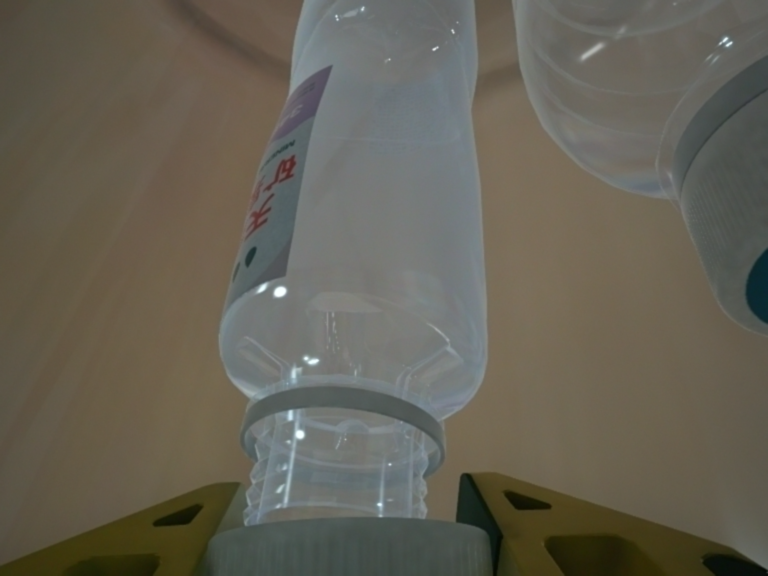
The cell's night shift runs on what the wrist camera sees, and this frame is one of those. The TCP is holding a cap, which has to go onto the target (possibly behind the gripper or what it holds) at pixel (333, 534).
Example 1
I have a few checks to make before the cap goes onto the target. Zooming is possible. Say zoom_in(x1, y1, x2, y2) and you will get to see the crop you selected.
zoom_in(160, 116, 620, 576)
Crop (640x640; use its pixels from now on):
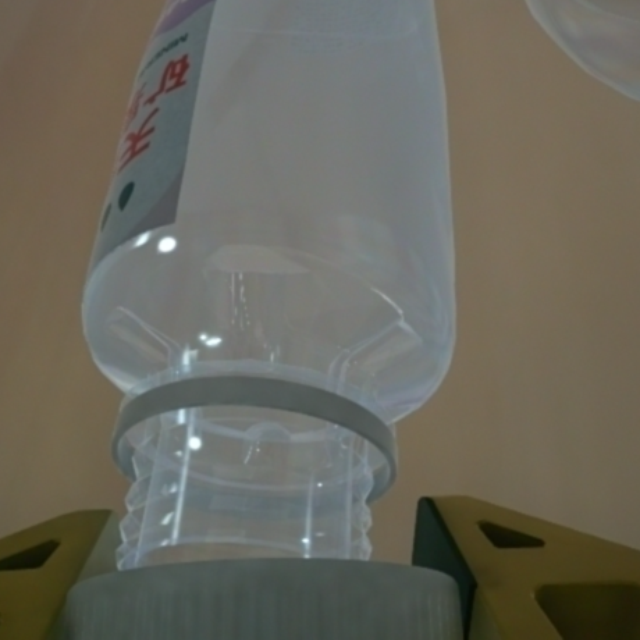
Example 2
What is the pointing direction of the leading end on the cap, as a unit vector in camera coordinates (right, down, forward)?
[-0.03, -0.86, 0.52]
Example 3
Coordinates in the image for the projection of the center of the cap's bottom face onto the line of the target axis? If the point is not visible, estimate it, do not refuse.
(235, 635)
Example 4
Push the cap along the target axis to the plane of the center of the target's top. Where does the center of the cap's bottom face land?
(270, 533)
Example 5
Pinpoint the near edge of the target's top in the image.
(244, 539)
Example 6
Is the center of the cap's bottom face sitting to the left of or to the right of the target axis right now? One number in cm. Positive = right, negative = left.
+0.25
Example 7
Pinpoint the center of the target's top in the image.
(241, 582)
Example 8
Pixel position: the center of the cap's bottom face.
(265, 593)
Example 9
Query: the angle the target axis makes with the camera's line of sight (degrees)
74 degrees
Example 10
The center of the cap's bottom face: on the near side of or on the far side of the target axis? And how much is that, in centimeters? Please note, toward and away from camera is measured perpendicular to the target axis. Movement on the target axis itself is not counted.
Near side, 1.68 cm
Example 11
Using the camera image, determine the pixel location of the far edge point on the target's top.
(239, 616)
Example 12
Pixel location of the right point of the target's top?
(370, 594)
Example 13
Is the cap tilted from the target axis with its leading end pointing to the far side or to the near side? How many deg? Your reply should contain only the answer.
Near side, 7 degrees
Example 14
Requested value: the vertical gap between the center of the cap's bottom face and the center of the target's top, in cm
0.54 cm
